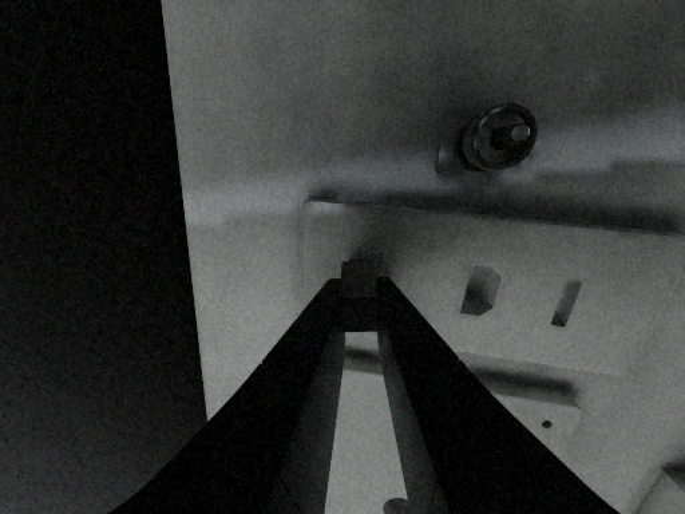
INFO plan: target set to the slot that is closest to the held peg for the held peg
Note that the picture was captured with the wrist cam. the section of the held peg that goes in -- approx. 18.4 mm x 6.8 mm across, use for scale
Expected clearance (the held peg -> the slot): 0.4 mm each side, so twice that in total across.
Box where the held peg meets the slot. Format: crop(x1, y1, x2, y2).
crop(290, 220, 430, 360)
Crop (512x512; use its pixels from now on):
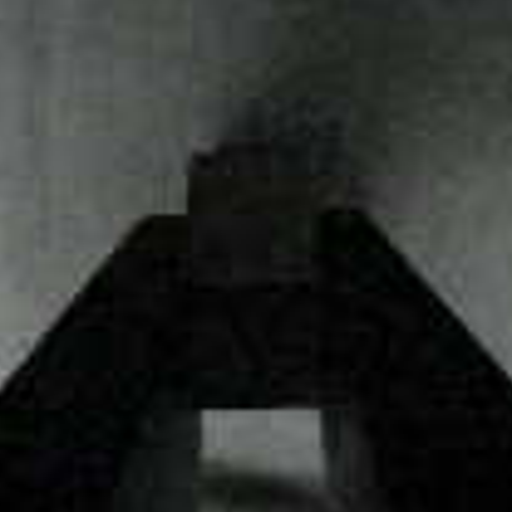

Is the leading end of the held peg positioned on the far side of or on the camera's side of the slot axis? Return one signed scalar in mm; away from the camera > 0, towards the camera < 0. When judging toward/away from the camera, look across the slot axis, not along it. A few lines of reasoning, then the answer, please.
Leading end at (257, 234), slot at (295, 210)
Gap along the axis ≈ 1.2 mm
Pushed straight in, it lands at (258, 229)
Its miss has a component of 24.7 px away from the camera
Scale that way ≈ 9.52 px/mm
Offset = 24.7 / 9.52 = 2.6 mm
Final answer: +2.6

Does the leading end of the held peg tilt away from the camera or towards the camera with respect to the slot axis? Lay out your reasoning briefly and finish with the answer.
If it were straight, the held peg would be seen about 24° from end-on
It's seen about 18° from end-on
Its rear end leans 24 - 18 = 6° towards the camera, so its leading end points away from the camera
Final answer: away

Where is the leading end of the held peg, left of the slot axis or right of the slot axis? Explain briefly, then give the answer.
Leading end at (257, 234), slot at (295, 210)
Gap along the axis ≈ 1.2 mm
Pushed straight in, it lands at (258, 229)
Its miss has a component of 34.0 px left
Scale that way ≈ 10.45 px/mm
Offset = 34.0 / 10.45 = 3.3 mm
Final answer: left

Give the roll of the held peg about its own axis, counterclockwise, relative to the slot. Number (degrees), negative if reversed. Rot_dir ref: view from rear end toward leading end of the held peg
+9

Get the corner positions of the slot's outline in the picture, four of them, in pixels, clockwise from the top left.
(266, 109), (348, 118), (322, 306), (246, 295)

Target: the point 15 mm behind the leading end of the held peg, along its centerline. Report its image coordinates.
(255, 291)

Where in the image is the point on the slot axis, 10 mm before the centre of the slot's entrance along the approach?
(290, 253)

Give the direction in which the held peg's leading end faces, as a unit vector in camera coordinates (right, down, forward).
[0.07, -0.21, 0.97]
